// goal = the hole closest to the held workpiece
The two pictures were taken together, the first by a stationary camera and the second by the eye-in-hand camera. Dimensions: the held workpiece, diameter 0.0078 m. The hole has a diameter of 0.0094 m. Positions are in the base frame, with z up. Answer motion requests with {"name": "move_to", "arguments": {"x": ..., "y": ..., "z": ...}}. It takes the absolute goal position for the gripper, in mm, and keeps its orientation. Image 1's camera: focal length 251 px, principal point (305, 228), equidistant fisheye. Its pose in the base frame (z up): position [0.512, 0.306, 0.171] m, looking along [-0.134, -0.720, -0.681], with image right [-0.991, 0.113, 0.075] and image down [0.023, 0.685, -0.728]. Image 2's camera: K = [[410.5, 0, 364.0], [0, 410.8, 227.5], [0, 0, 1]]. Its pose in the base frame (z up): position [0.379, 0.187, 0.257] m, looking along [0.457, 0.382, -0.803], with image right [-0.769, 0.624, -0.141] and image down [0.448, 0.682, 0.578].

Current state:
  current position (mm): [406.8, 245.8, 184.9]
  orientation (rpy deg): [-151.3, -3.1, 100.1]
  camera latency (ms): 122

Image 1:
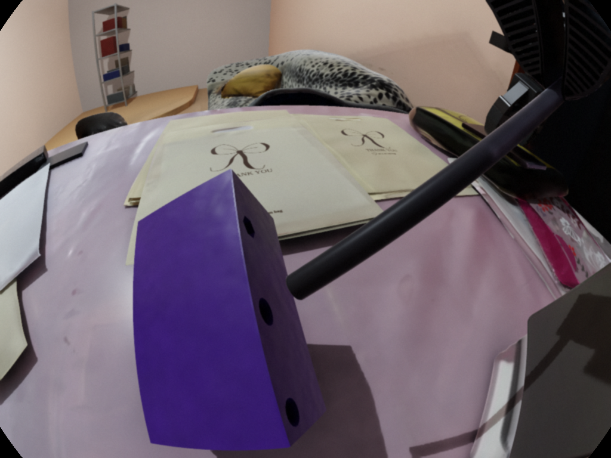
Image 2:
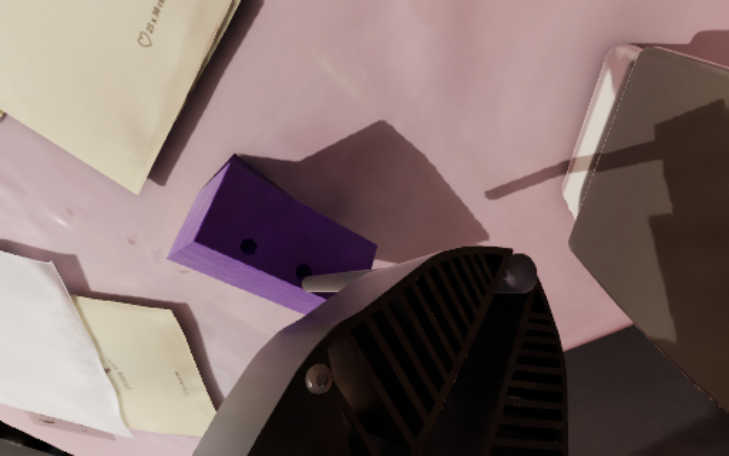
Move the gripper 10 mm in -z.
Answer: {"name": "move_to", "arguments": {"x": 406.8, "y": 245.8, "z": 174.9}}

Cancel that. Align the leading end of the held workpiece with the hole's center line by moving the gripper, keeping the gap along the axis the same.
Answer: {"name": "move_to", "arguments": {"x": 403.2, "y": 244.7, "z": 177.1}}
